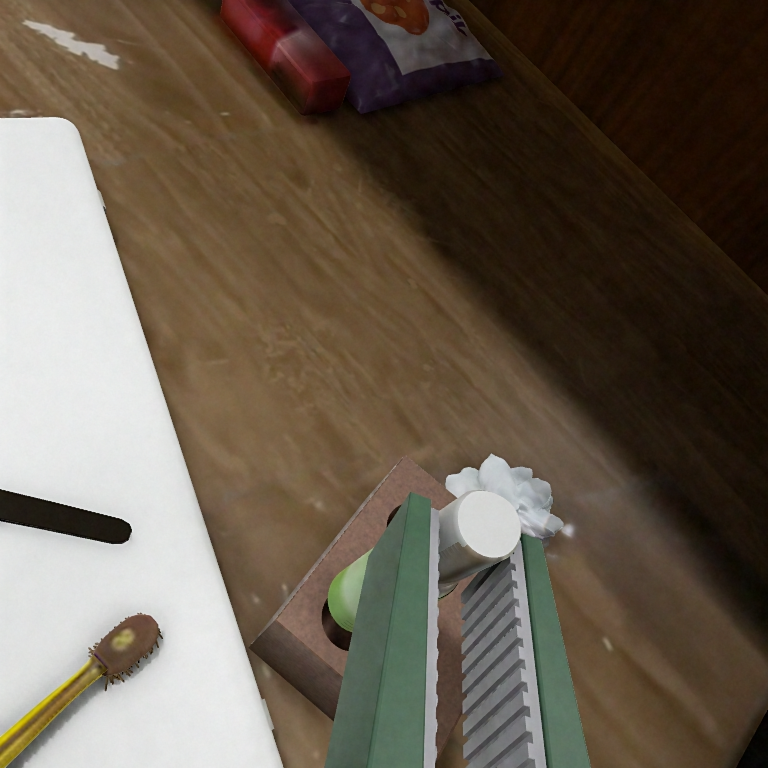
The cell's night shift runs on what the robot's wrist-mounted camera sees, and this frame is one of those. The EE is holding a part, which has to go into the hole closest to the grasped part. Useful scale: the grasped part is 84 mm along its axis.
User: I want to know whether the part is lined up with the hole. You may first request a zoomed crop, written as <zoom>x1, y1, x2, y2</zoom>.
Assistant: <zoom>250, 540, 400, 690</zoom>
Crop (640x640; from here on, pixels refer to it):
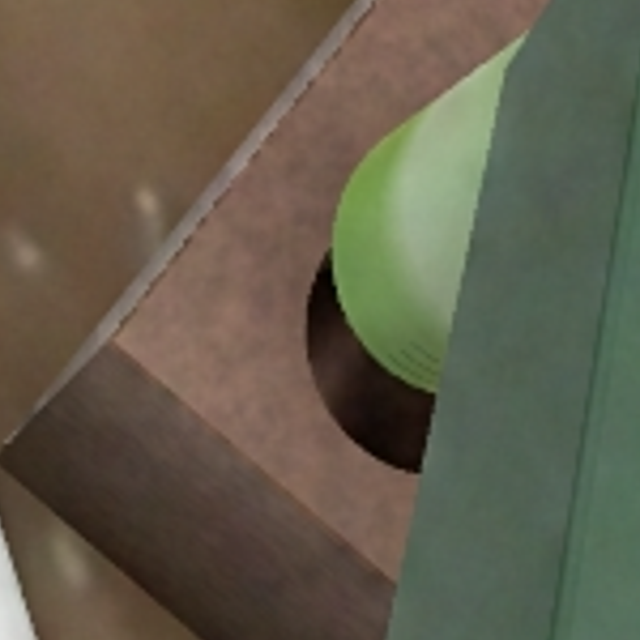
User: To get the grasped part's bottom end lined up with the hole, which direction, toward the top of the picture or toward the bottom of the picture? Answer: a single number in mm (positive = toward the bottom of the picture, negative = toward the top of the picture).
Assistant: +1
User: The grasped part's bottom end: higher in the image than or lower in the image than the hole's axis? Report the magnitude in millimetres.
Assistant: Higher, 1 mm
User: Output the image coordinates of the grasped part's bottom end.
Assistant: [457, 256]
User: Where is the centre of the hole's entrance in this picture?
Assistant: [442, 330]
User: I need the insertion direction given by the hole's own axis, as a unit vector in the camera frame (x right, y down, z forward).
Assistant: [-0.34, 0.50, 0.80]
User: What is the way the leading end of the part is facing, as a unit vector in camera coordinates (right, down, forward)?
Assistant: [-0.33, 0.44, 0.83]
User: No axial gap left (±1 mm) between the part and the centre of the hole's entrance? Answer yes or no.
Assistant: No
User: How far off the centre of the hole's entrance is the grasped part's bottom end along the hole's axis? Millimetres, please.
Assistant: 17 mm
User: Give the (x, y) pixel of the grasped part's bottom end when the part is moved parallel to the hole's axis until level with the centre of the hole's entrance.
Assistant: [388, 311]
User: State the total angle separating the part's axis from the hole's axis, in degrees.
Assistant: 4 deg
